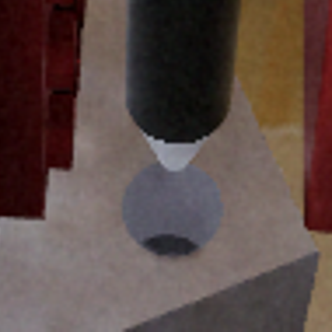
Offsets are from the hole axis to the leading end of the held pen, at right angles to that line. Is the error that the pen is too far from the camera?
No
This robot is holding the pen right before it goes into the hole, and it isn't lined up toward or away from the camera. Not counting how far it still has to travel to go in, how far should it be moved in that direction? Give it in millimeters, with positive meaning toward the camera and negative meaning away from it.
-3.7 mm
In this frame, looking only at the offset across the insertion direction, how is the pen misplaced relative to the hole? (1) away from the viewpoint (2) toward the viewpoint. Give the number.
2
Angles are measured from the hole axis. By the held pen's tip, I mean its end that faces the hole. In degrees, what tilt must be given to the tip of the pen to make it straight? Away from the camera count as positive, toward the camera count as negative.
+3°
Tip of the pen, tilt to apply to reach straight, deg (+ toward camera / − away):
-3°
